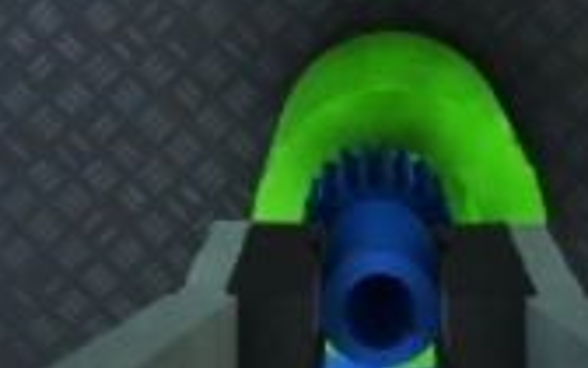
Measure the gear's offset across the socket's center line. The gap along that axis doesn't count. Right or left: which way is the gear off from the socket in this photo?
It's off to the left.
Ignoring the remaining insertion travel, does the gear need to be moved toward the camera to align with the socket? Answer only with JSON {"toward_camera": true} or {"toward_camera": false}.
{"toward_camera": false}
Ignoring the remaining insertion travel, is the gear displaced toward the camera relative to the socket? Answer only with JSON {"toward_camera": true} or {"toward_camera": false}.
{"toward_camera": true}
